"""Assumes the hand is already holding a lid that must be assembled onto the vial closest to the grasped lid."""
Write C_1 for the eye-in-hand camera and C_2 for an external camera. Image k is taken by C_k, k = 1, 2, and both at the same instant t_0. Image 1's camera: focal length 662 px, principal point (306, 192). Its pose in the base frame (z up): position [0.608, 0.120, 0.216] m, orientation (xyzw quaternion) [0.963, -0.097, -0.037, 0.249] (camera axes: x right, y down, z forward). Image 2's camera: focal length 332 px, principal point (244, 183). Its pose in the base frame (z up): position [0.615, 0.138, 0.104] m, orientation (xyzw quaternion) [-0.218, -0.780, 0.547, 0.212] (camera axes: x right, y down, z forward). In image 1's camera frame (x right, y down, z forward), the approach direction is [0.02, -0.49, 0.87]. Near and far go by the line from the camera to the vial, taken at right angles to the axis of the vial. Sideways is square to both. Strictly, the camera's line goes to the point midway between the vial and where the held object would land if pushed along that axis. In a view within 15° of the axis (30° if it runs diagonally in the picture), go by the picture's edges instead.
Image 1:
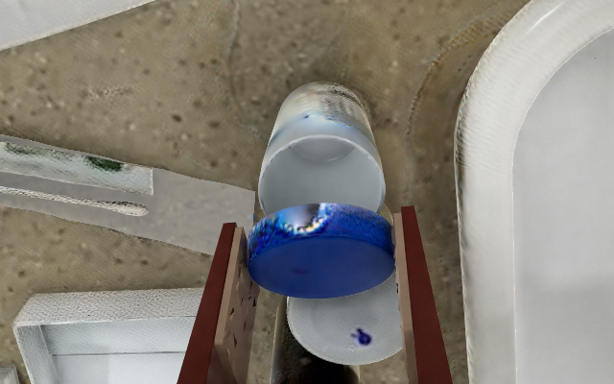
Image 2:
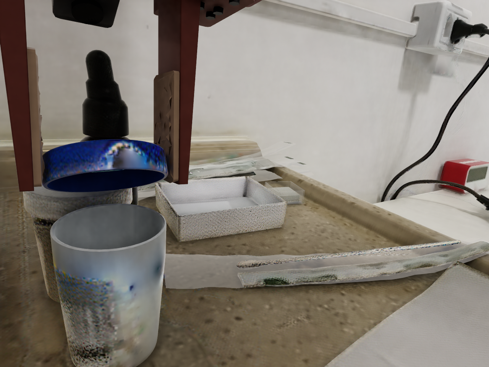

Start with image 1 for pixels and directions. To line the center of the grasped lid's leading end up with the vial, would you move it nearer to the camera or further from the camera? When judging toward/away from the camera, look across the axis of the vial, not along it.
nearer

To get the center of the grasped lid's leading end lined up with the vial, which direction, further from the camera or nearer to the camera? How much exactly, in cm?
nearer, 0.75 cm

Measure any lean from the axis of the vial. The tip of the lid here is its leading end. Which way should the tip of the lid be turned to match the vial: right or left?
Right

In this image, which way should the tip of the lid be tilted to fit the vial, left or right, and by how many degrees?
Right, 3 degrees

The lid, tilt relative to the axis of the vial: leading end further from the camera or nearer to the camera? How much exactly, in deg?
nearer, 29 degrees

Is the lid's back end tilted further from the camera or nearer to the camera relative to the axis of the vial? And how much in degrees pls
further, 29 degrees
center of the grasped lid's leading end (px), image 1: (320, 239)
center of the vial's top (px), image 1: (321, 193)
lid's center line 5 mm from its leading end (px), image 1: (321, 256)
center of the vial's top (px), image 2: (111, 223)
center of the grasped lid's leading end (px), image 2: (109, 181)
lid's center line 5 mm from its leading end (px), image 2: (108, 167)
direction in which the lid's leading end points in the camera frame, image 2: [0.16, 0.98, -0.13]
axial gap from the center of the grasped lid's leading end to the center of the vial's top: 1.24 cm
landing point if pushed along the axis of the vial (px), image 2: (110, 214)
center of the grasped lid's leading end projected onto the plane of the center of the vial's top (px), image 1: (321, 216)
